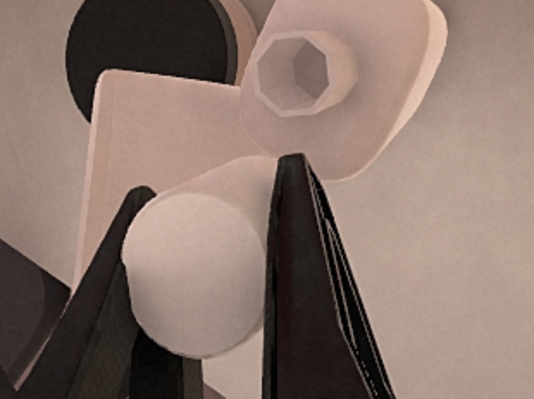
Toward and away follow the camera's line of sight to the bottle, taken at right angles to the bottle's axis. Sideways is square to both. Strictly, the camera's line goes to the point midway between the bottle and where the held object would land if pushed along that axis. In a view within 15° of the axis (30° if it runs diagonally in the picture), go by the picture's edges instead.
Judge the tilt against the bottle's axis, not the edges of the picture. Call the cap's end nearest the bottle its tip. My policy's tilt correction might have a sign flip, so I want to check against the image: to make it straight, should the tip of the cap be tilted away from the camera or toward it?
The tip should be tilted toward the camera.
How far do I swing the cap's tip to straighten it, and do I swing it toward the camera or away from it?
4.1°, toward the camera
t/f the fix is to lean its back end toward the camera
false
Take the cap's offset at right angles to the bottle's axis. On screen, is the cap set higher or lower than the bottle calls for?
lower
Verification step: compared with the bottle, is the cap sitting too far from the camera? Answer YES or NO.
YES
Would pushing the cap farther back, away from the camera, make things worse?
Yes
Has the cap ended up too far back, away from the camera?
Yes
